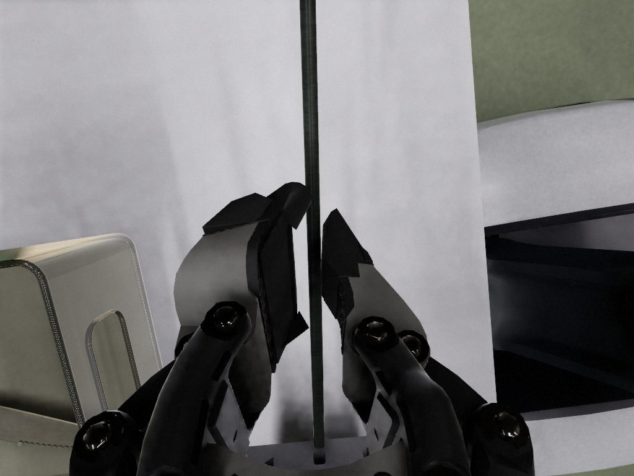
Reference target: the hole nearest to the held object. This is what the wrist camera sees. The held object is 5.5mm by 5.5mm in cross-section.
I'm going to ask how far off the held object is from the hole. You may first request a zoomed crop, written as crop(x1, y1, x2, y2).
crop(260, 376, 360, 476)
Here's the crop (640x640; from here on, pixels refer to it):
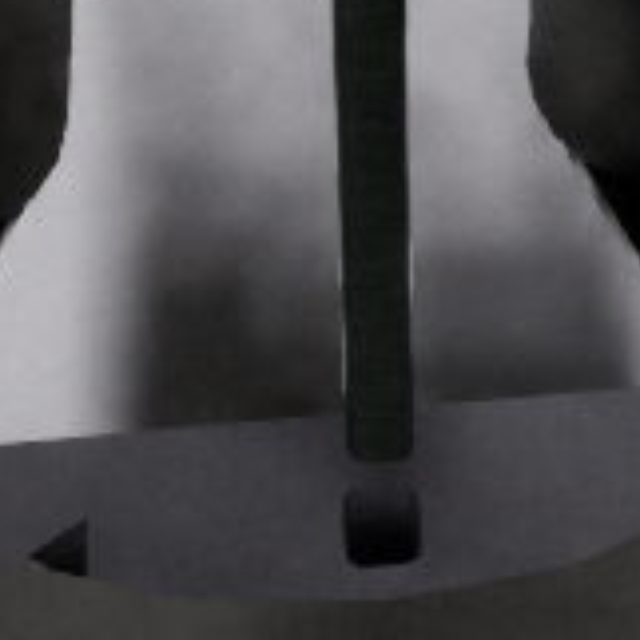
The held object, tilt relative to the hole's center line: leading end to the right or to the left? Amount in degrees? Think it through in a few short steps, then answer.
Leading end at (380, 436)
30 mm back along its center line: (373, 191)
If it were straight, that would be at (370, 219)
The difference has a component of 4.2 px to the right
At about 13.49 px/mm, that's 4.2 / 13.49 = 0.3 mm
Its back end leans asin(0.3 / 30) = 1° that way, so its leading end points to the left
=> Left, 1 degree
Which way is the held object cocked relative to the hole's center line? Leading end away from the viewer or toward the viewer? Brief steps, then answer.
If it were straight, the held object would be seen about 28° from end-on
It's seen about 32° from end-on
Its back end leans 32 - 28 = 4° away from the viewer, so its leading end points toward the viewer
=> Toward
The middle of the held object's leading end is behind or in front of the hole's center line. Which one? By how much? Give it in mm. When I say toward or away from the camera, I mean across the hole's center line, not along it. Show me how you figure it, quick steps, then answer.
Leading end at (380, 436), hole at (382, 524)
Gap along the axis ≈ 0.6 mm
Pushed straight in, it lands at (380, 440)
Its miss has a component of 83.8 px away from the viewer
Scale that way ≈ 13.0 px/mm
Offset = 83.8 / 13.0 = 6.4 mm
=> Behind, 6.4 mm
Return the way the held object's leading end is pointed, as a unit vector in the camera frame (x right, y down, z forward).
[0.02, 0.88, 0.47]
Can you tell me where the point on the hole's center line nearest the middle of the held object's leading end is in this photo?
(381, 520)
